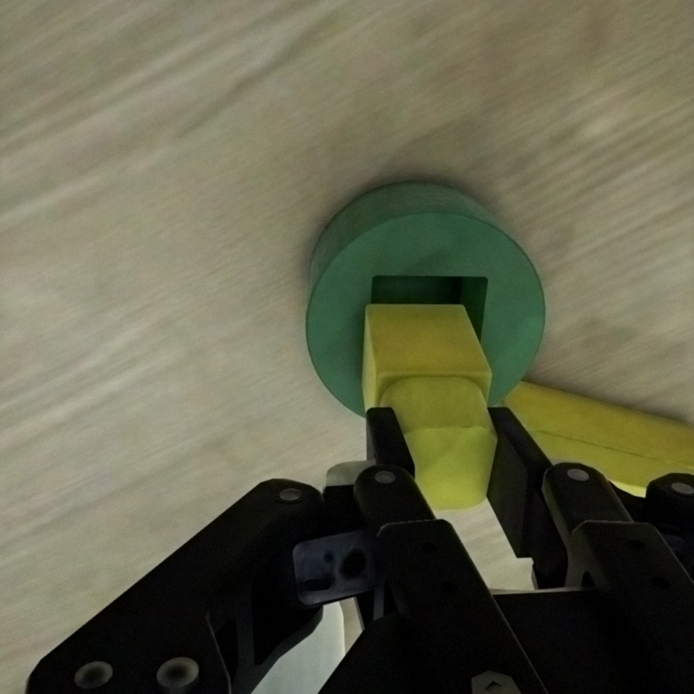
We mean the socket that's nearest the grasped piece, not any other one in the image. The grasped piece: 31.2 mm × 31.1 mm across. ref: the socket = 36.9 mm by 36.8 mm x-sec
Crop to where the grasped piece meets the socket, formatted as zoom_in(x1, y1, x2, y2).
zoom_in(230, 200, 590, 560)
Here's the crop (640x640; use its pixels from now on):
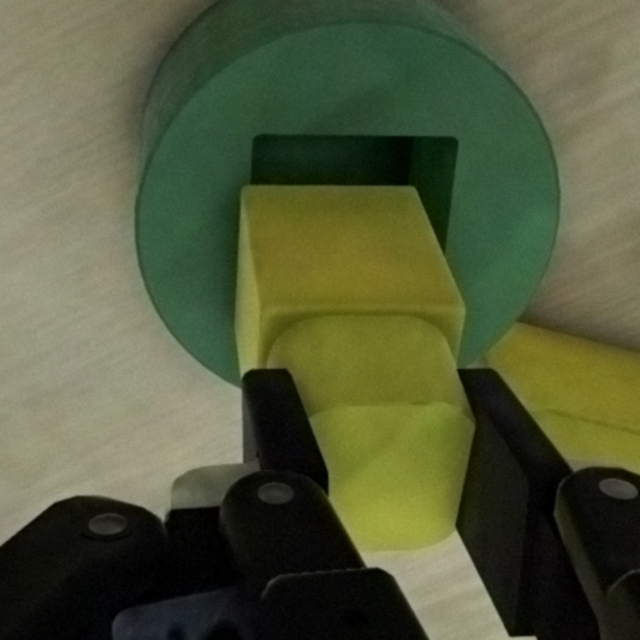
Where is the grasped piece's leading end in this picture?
(322, 259)
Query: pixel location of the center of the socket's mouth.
(348, 230)
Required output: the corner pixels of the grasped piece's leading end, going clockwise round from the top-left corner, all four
(241, 184), (417, 184), (396, 328), (233, 329)
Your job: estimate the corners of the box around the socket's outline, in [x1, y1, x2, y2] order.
[244, 134, 459, 319]
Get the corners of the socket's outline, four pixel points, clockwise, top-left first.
(252, 134), (459, 136), (436, 319), (244, 318)
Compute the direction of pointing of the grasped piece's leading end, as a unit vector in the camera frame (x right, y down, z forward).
[-0.05, -0.53, 0.84]
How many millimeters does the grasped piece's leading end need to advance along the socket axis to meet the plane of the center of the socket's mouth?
2.8 mm
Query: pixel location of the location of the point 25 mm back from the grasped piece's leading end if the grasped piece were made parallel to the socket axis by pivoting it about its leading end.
(341, 326)
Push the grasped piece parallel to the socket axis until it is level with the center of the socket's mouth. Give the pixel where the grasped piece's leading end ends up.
(320, 253)
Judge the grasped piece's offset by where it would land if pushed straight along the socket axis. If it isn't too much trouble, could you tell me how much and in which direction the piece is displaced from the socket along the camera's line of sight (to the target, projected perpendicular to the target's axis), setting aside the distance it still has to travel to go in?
2.7 mm away from the camera
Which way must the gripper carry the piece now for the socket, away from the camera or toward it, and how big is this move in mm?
Toward the camera, 2.7 mm.
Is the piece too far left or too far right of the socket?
left
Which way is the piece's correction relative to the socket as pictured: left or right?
Right
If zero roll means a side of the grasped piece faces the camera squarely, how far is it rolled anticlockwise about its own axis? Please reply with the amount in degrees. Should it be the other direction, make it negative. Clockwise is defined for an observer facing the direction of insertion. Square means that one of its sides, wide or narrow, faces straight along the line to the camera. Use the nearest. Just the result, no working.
-17
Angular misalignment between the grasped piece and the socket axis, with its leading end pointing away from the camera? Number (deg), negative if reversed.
-6
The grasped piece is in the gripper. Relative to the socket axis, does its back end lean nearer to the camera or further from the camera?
further
